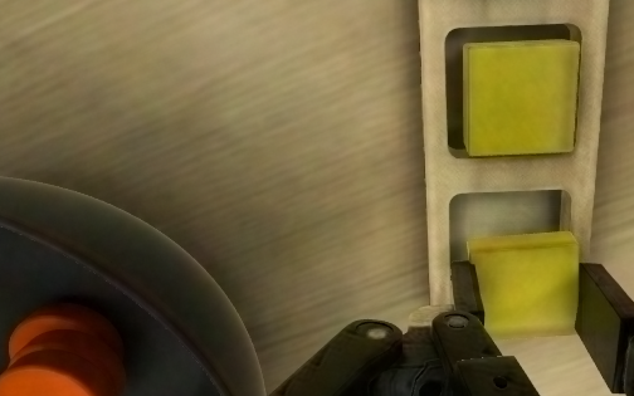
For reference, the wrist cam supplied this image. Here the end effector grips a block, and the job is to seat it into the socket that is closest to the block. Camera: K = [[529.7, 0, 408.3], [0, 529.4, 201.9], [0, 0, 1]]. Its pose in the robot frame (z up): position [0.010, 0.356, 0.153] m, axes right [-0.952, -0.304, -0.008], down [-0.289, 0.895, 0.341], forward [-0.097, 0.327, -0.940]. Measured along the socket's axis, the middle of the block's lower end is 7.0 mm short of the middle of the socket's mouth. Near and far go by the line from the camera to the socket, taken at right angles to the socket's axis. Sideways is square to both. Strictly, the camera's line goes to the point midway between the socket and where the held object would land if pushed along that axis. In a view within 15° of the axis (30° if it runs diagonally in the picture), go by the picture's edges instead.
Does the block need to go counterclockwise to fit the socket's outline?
No
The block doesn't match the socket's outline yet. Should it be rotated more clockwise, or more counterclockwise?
It should be rotated more clockwise.
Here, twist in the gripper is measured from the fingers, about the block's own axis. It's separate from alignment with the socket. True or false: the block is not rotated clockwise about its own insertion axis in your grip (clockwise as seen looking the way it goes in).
True
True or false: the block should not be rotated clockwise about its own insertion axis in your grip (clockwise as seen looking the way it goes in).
False
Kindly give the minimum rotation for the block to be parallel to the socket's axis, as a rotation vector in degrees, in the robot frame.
[1, -1, 0]
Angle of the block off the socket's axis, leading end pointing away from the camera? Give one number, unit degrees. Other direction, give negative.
0
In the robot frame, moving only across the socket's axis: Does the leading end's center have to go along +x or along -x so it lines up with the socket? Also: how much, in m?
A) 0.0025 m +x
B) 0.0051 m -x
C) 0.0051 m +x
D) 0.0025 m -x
C
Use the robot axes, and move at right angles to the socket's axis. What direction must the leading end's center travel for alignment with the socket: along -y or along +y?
-y
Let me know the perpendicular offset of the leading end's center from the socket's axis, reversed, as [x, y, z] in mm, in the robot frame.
[5.1, -6.6, 0.0]
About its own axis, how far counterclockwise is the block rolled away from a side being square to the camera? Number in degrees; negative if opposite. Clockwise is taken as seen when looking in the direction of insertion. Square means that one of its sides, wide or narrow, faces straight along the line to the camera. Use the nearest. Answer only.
-14
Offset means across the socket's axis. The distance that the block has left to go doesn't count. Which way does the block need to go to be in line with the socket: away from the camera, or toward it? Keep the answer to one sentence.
It needs to go toward the camera.
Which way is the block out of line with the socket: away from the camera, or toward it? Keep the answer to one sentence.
It is out of line away from the camera.
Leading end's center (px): (519, 278)
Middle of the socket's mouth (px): (509, 247)
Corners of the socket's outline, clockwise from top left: (448, 193), (572, 188), (565, 297), (450, 301)
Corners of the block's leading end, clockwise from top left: (466, 237), (570, 229), (570, 317), (472, 323)
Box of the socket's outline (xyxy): [448, 188, 572, 301]
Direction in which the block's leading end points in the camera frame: [0.03, -0.35, 0.94]
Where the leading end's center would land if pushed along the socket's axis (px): (515, 268)
